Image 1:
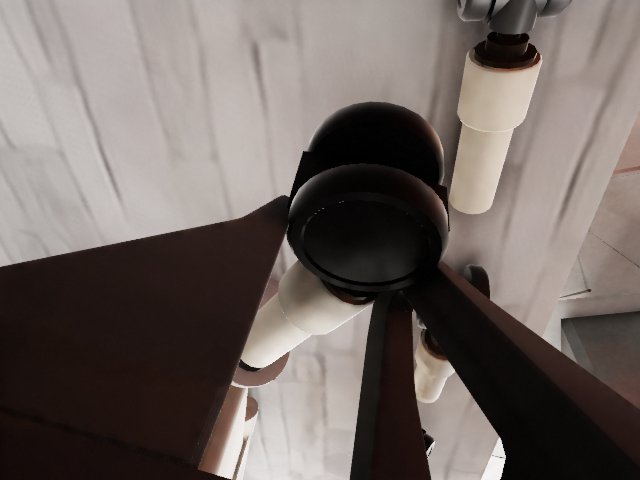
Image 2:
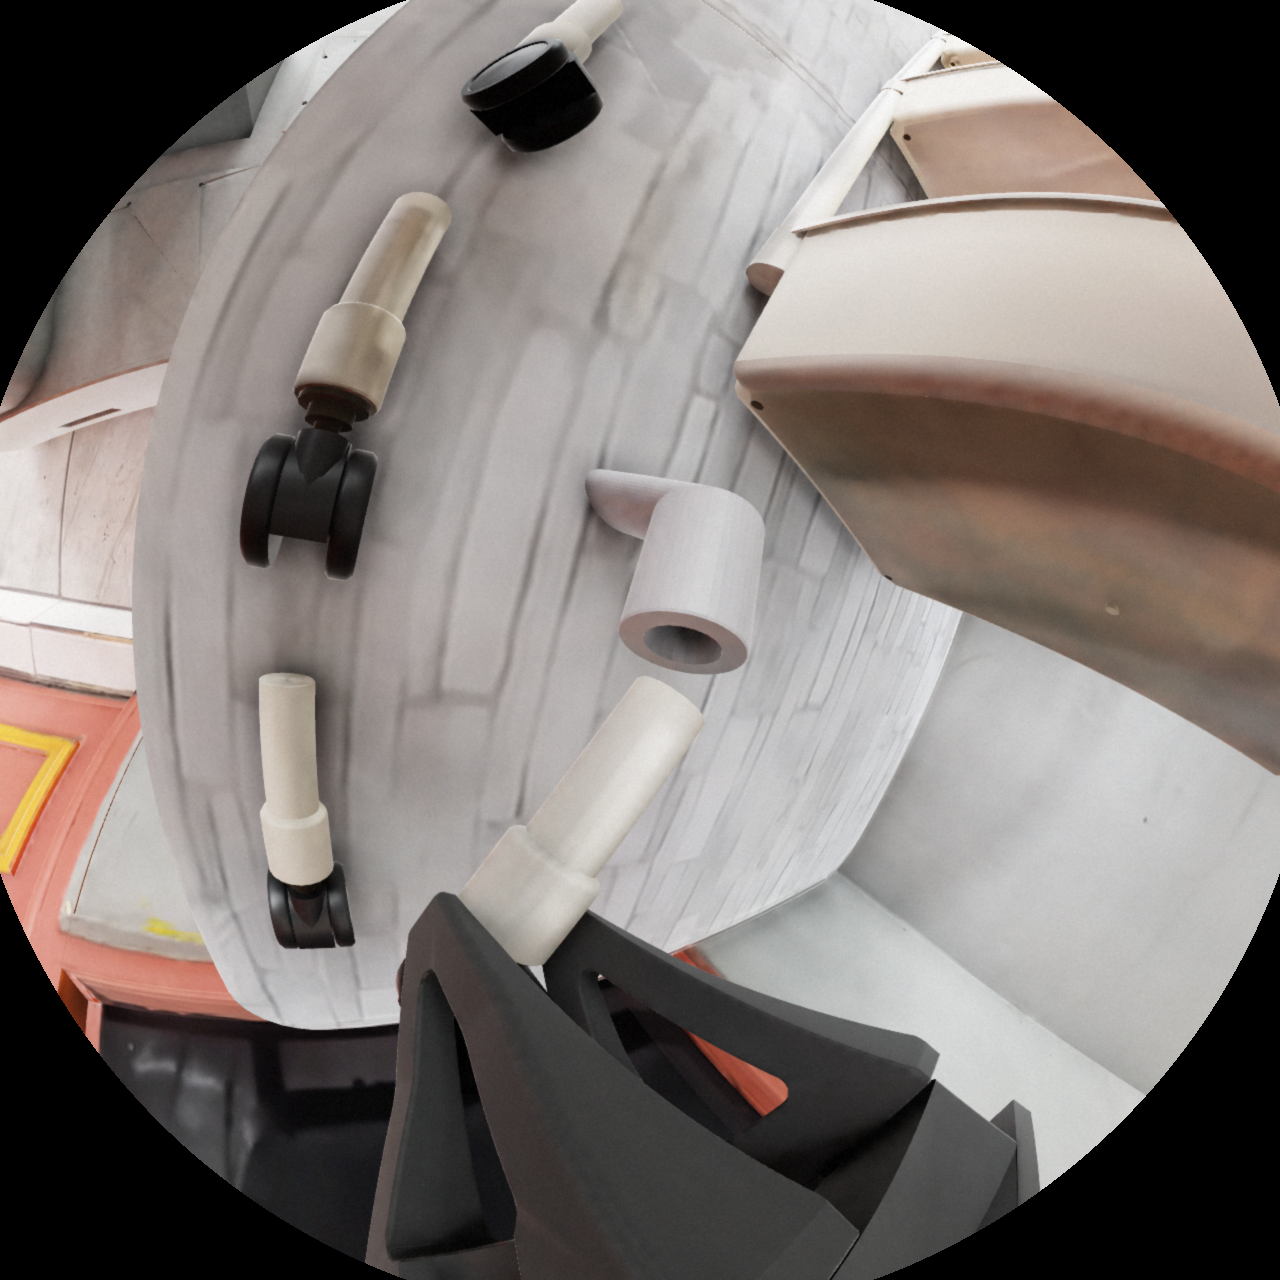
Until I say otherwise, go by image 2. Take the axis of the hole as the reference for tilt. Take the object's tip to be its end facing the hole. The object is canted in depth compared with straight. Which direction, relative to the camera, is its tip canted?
Toward the camera
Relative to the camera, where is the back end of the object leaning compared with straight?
Away from the camera
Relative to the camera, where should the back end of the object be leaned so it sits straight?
Toward the camera
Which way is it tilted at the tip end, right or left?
right
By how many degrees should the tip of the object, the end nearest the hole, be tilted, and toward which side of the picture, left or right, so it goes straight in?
21° to the left
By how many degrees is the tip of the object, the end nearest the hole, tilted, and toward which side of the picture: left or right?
21° to the right
